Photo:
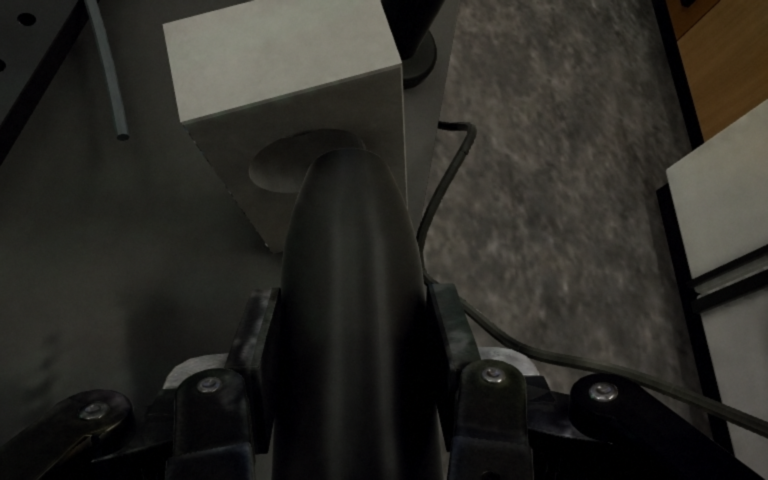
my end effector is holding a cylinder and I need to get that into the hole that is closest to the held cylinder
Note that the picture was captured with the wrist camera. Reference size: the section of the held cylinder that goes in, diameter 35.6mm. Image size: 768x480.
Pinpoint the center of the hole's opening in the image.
(308, 163)
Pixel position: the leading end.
(348, 171)
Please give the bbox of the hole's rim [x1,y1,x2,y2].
[248, 128, 365, 192]
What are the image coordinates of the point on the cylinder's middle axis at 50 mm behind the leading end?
(353, 321)
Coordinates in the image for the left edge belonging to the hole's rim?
(250, 178)
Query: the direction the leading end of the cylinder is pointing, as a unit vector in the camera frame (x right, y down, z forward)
[-0.06, -0.85, 0.53]
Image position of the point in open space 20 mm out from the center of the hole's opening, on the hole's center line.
(323, 219)
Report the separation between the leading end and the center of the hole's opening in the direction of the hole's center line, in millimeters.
7.4 mm
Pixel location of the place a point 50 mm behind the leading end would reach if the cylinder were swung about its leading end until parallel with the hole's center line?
(393, 325)
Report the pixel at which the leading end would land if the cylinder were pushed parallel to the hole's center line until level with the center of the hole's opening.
(342, 151)
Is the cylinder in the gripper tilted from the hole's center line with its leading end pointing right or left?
right
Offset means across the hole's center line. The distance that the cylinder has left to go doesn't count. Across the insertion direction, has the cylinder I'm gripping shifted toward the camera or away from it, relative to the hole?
It has shifted toward the camera.
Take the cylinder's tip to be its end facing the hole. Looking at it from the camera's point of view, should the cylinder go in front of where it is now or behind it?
behind
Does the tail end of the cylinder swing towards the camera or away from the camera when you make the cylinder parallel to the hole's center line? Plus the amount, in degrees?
away, 11.3°
